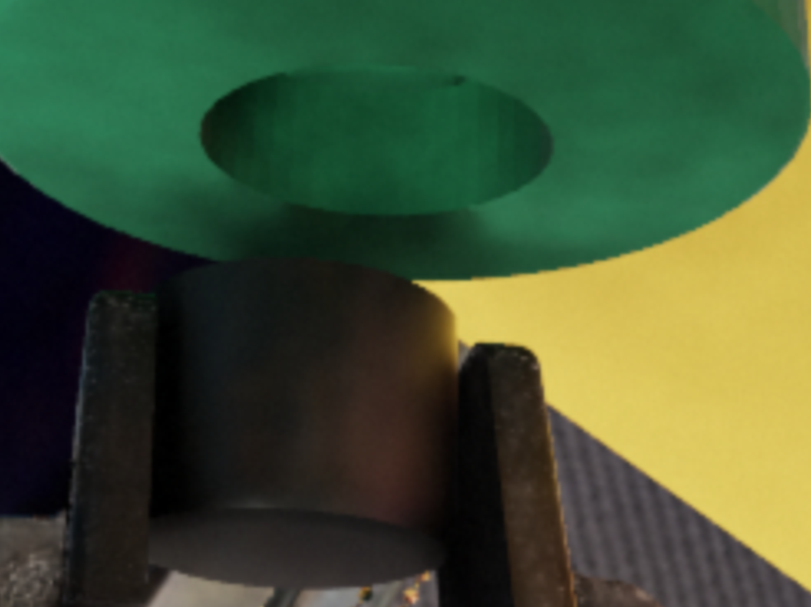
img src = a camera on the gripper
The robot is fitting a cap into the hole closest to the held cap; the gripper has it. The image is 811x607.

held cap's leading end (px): (296, 325)
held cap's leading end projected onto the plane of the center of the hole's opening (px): (304, 203)
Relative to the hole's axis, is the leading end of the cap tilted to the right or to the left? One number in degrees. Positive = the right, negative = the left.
-1.3
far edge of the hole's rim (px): (366, 214)
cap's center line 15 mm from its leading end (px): (291, 447)
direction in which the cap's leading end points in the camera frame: [0.05, -0.91, 0.41]
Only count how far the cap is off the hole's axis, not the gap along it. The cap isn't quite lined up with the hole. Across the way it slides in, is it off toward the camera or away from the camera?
away
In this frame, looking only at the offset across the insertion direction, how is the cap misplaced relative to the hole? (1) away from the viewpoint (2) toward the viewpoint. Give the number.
1
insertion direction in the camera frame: [0.07, -0.94, 0.32]
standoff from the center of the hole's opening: 15.6 mm
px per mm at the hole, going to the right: 9.1
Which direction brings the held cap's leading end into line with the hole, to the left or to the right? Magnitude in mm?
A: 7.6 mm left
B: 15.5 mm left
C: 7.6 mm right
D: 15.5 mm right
C
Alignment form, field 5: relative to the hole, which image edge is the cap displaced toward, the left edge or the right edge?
Left edge
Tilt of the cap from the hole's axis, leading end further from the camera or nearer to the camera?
further
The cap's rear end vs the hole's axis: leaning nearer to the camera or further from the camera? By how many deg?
5.4° nearer
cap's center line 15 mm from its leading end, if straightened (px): (288, 450)
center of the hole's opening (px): (374, 148)
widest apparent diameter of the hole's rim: 354 px
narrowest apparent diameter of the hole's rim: 149 px
